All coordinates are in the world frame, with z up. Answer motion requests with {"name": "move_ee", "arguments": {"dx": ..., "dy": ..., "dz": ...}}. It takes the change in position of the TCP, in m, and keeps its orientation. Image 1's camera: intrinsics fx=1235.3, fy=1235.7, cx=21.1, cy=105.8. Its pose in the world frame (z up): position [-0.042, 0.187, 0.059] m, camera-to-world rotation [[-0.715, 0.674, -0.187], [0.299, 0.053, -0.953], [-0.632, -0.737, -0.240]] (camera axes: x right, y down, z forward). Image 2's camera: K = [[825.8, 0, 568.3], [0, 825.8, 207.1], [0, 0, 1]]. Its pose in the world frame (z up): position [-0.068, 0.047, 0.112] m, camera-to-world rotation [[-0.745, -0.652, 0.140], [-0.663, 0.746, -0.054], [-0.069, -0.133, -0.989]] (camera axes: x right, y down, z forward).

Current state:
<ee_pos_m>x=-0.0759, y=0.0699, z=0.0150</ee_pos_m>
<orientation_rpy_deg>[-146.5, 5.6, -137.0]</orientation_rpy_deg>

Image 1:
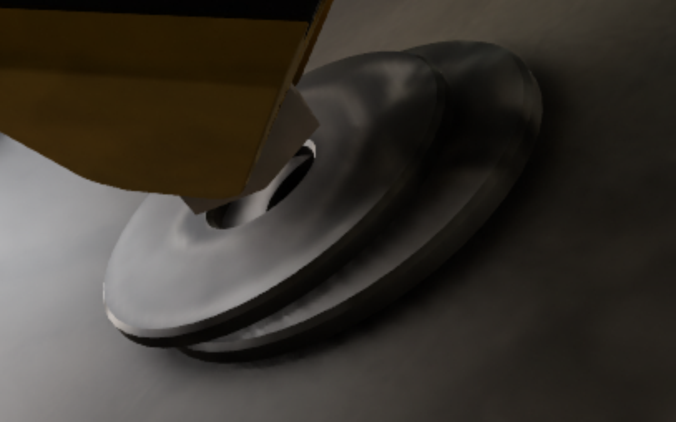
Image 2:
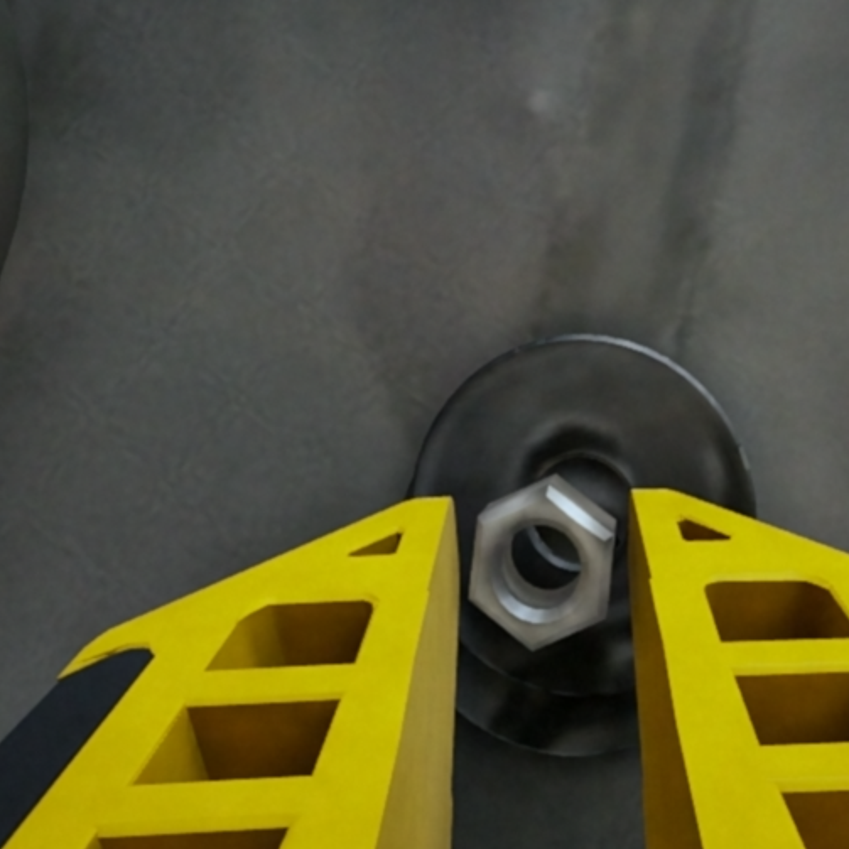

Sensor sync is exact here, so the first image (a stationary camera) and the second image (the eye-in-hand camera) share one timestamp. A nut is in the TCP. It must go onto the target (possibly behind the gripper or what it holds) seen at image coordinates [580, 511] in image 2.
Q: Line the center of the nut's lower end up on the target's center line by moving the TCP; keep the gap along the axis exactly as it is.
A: {"name": "move_ee", "arguments": {"dx": -0.0004, "dy": -0.0048, "dz": 0.0000}}
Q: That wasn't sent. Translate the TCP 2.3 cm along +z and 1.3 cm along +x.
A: {"name": "move_ee", "arguments": {"dx": 0.0130, "dy": 0.0000, "dz": 0.0230}}
